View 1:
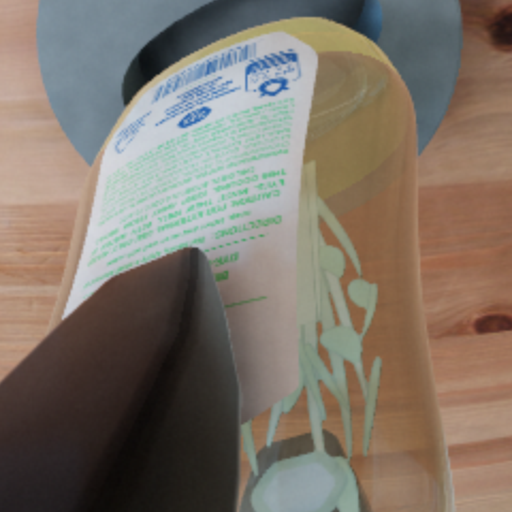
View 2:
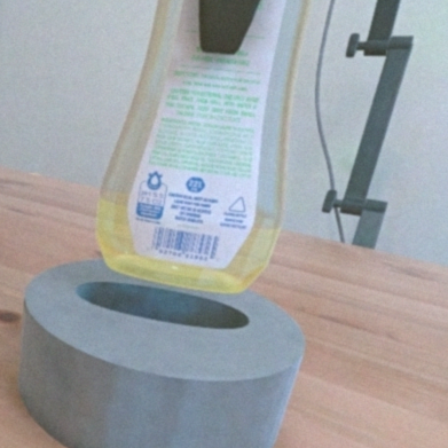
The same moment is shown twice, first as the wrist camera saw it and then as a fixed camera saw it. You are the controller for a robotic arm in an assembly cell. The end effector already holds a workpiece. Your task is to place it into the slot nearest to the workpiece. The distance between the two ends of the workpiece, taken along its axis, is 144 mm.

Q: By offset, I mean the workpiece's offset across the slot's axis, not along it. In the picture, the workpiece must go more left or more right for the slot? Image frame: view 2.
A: More left
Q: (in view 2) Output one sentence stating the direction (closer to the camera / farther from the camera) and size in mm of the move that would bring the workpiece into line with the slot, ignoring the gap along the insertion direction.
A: Move it 5.7 mm closer to the camera.
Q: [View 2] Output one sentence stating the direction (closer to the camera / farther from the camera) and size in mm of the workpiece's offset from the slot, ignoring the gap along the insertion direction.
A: The workpiece is 5.7 mm farther from the camera.
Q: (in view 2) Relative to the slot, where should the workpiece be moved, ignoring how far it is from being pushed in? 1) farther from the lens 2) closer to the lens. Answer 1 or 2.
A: 2
